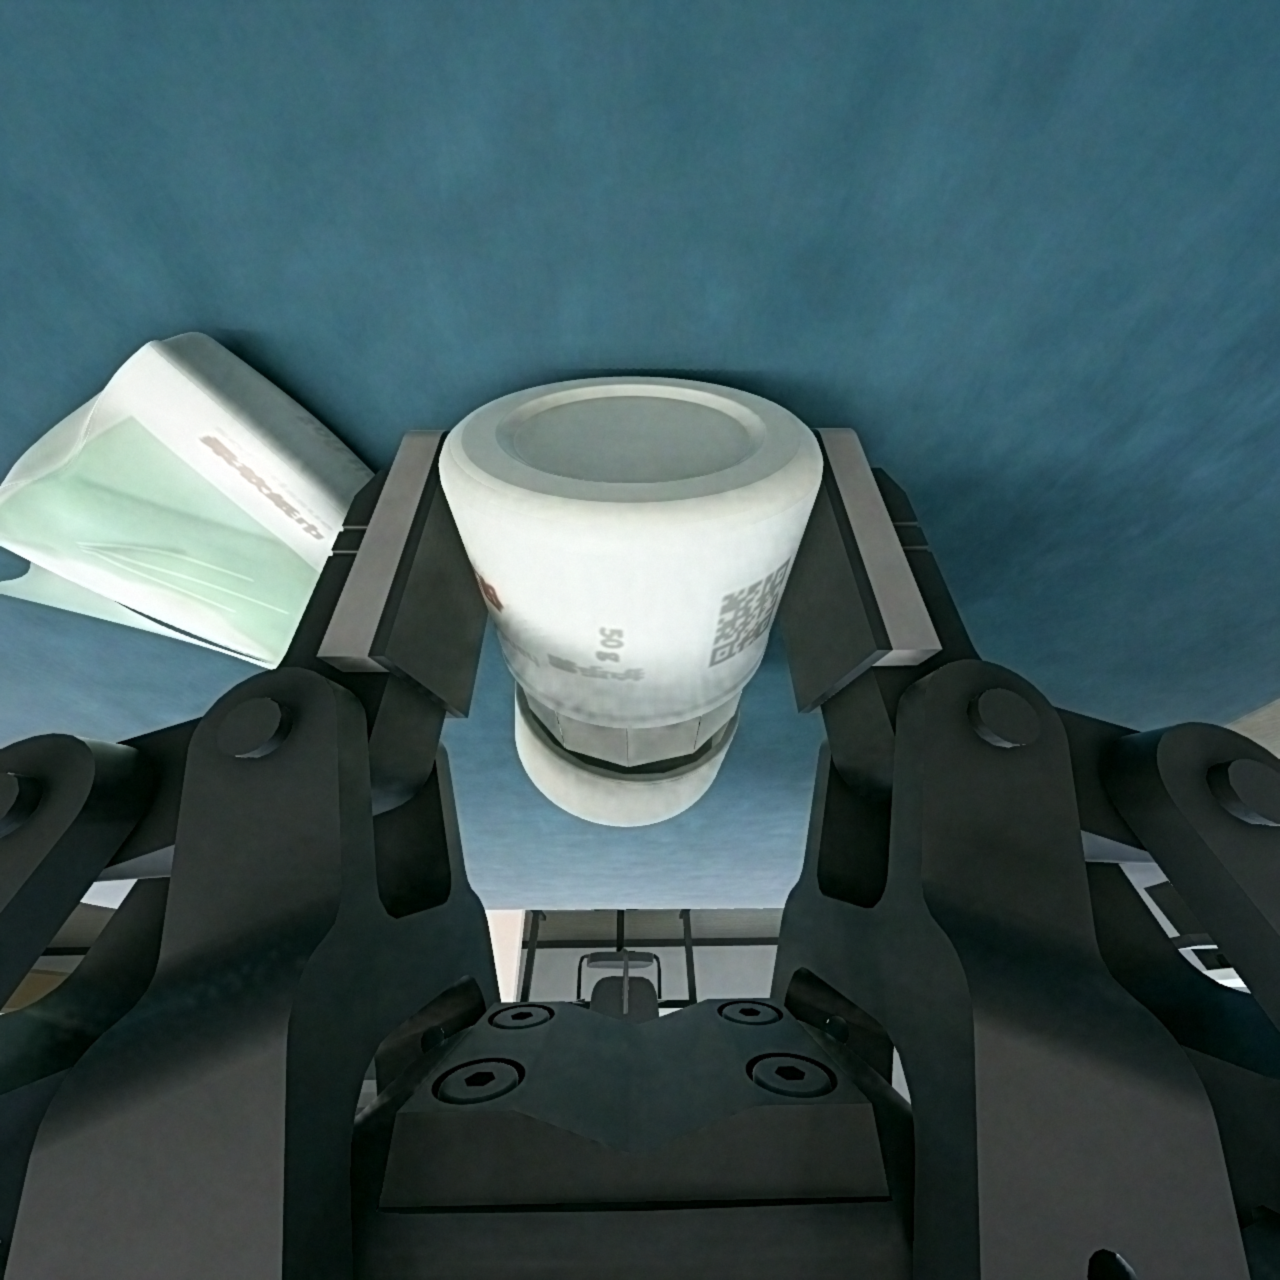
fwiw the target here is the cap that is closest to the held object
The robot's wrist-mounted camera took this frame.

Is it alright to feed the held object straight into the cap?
Not yet. Tilt the held object's back end 8° right and 5° away from the camera, pivoting on its leading end. Shift the held object 2.0 mm away from the camera. Then guide it straight in.
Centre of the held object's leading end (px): [634, 665]
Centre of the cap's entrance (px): [631, 679]
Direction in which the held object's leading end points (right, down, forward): [0.00, 0.68, 0.73]
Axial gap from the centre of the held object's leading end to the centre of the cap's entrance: 6.7 mm
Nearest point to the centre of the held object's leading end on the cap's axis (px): [635, 659]
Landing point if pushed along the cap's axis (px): [630, 685]
